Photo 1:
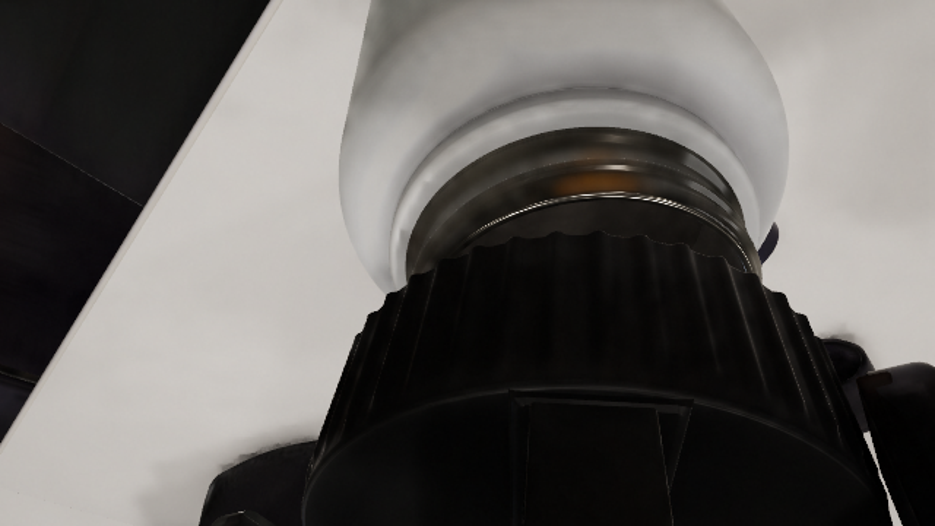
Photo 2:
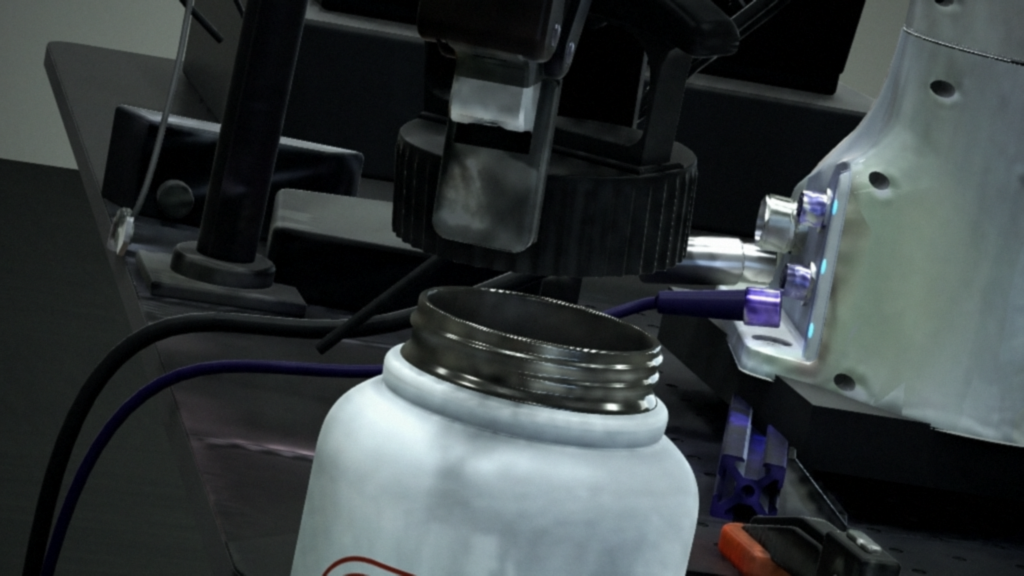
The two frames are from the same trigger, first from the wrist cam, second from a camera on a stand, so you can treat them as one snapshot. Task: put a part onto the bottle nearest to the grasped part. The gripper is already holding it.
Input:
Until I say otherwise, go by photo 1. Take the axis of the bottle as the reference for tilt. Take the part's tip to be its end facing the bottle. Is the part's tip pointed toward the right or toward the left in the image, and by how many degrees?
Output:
Toward the right, 6°
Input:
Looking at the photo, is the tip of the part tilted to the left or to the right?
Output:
To the right.
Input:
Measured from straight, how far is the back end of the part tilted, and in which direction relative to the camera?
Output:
4°, toward the camera
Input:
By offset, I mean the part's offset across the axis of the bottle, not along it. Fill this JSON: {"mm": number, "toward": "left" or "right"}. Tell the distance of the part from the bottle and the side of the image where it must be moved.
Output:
{"mm": 3.3, "toward": "right"}
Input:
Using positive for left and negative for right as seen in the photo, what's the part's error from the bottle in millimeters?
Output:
+3.3 mm
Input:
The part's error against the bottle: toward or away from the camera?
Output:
Toward
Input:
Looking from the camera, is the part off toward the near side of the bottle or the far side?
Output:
Near side
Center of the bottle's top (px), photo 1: (584, 329)
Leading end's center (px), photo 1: (577, 412)
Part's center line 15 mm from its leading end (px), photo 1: (579, 506)
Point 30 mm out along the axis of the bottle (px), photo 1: (616, 496)
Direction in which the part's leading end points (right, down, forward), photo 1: [0.10, -0.65, 0.75]
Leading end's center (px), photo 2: (539, 241)
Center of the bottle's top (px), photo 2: (541, 318)
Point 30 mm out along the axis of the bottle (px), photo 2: (568, 193)
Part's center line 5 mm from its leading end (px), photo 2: (541, 220)
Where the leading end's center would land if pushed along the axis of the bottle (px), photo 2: (523, 315)
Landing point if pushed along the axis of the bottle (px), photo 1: (562, 321)
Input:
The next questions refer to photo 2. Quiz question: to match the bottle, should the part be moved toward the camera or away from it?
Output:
Away from it
